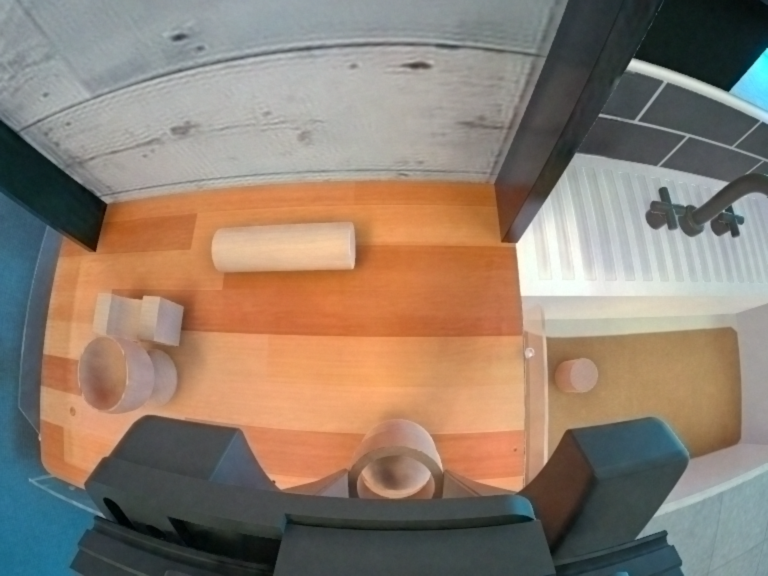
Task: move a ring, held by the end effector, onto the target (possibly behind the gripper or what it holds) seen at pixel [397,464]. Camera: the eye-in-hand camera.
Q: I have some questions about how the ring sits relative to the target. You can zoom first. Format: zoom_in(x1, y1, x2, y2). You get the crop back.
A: zoom_in(310, 370, 470, 530)
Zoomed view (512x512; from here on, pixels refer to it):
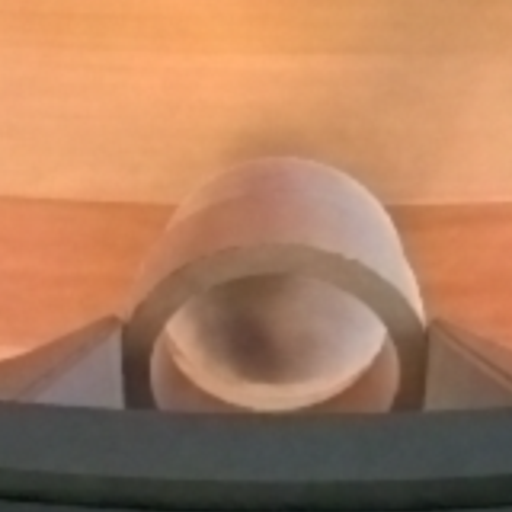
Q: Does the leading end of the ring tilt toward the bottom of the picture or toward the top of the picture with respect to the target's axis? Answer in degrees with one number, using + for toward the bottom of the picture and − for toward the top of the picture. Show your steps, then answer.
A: Leading end at [274, 319]
10 mm back along its center line: [274, 356]
If it were straight, that would be at [274, 336]
The difference has a component of 21.0 px toward the bottom of the picture
At about 6.99 px/mm, that's 21.0 / 6.99 = 3.0 mm
Its back end leans asin(3.0 / 10) = 17° that way, so its leading end points toward the top of the picture
Answer: -17
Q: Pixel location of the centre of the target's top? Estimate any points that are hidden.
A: [280, 302]
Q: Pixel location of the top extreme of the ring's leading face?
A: [274, 191]
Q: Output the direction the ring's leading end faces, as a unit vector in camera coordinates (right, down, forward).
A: [0.03, -0.05, 1.00]
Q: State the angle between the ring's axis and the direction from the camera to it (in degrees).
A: 31
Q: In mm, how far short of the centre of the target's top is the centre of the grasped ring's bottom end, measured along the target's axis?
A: Can't tell exactly from nearly end-on: about 0 to 13 mm. A look from the side would settle it.
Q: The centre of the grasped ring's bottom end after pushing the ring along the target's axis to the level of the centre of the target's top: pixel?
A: [274, 307]
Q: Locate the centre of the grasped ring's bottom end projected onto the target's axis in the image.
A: [280, 315]
